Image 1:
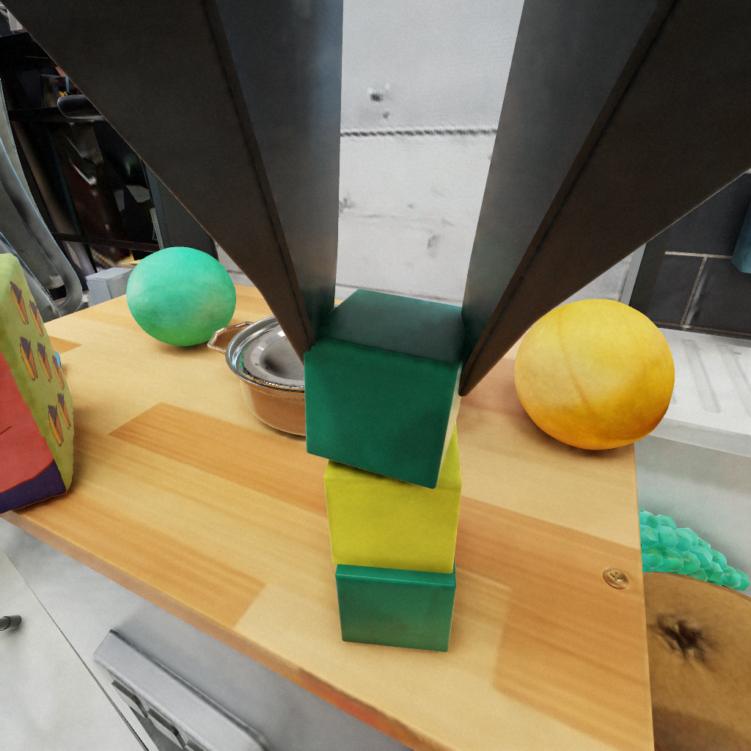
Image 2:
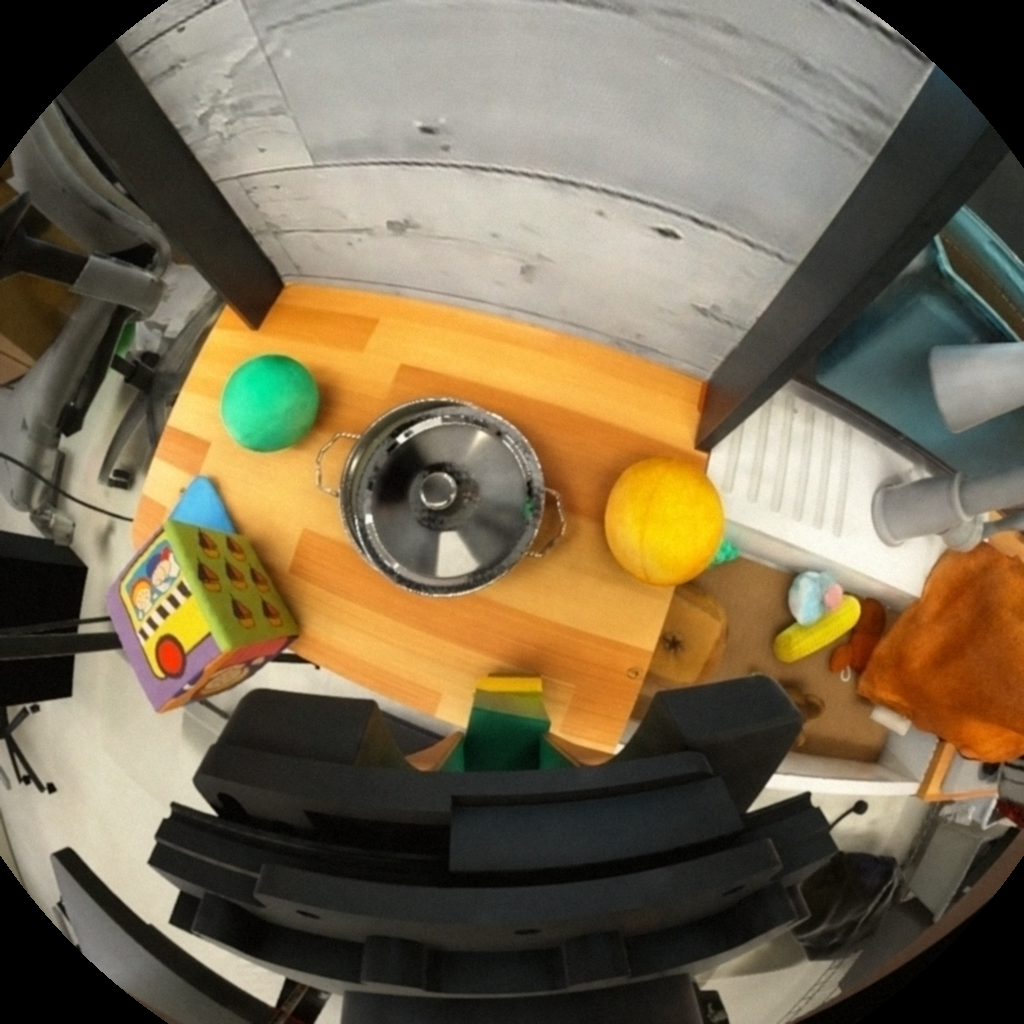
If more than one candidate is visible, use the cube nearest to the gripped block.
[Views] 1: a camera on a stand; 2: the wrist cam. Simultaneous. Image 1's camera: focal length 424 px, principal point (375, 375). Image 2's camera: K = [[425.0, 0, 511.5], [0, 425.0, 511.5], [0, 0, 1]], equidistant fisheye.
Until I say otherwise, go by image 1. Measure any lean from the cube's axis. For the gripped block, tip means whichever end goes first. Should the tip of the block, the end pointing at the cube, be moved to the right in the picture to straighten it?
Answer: Yes
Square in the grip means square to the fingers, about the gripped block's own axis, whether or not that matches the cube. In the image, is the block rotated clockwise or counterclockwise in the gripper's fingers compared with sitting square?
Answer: clockwise
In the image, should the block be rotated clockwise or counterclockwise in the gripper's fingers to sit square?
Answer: counterclockwise
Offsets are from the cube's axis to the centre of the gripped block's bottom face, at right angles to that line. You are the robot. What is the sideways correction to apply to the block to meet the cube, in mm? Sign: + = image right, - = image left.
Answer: +1.9 mm
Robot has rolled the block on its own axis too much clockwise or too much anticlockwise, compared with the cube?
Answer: clockwise
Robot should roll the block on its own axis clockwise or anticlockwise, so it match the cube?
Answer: anticlockwise
